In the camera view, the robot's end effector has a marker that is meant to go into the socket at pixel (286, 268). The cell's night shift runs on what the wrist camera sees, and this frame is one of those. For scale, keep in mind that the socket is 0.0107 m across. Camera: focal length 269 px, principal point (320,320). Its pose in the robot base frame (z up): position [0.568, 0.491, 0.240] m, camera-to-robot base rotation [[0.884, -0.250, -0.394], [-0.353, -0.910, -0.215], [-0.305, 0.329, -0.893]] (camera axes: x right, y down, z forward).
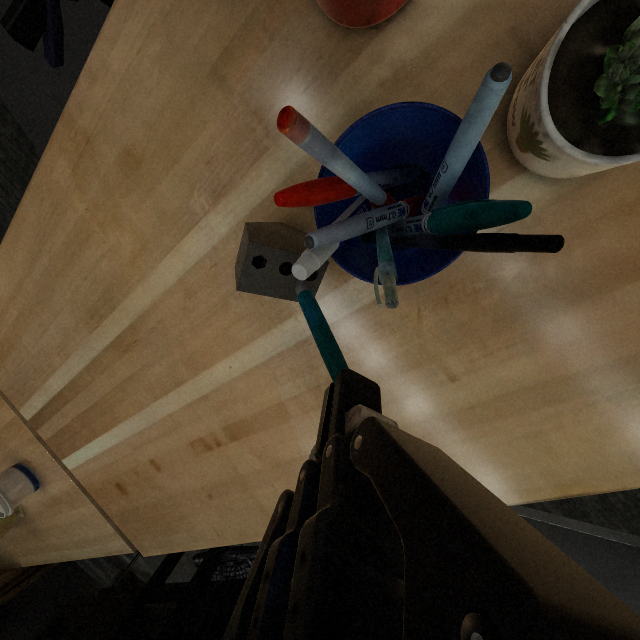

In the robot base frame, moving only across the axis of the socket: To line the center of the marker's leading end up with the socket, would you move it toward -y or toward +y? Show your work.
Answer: Move to the right ≈ -4.1 mm, along [0.90, 0.03, -0.44]
Move further from the camera ≈ -5.7 mm, along [-0.18, -0.88, -0.43]
y: -4.1 × 0.03 + -5.7 × -0.88 = 4.9 mm
Answer: +y
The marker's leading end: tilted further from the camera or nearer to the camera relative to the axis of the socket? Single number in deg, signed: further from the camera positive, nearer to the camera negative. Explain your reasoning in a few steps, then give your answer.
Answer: Leading end at (297,280)
50 mm back along its center line: (324,338)
If it were straight, that would be at (318,325)
The difference has a component of 16.3 px further from the camera
At about 1.34 px/mm, that's 16.3 / 1.34 = 12.2 mm
Its tail end leans asin(12.2 / 50) = 14° that way, so its leading end points nearer to the camera
Answer: -14
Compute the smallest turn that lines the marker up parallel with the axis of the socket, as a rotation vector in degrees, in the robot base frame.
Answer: [-13, -1, 6]
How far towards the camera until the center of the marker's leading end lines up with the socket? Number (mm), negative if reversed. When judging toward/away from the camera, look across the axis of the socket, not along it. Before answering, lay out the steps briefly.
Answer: Leading end at (297,280), socket at (286,268)
Gap along the axis ≈ 10.5 mm
Pushed straight in, it lands at (294,273)
Its miss has a component of 7.4 px further from the camera
Scale that way ≈ 1.29 px/mm
Offset = 7.4 / 1.29 = 5.7 mm
Answer: 5.7
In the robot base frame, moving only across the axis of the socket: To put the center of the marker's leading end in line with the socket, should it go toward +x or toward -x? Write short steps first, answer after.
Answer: Move to the right ≈ -4.1 mm, along [0.90, 0.03, -0.44]
Move further from the camera ≈ -5.7 mm, along [-0.18, -0.88, -0.43]
x: -4.1 × 0.9 + -5.7 × -0.18 = -2.7 mm
Answer: -x
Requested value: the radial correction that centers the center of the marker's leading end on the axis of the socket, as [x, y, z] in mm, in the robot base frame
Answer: [-2.6, 4.9, 4.3]
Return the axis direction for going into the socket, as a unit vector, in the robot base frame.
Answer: [-0.40, 0.47, -0.79]
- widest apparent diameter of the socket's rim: 15 px
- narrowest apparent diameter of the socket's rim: 14 px
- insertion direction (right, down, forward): [-0.28, -0.59, 0.76]
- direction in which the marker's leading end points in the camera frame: [-0.35, -0.74, 0.58]
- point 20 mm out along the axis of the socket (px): (292,283)
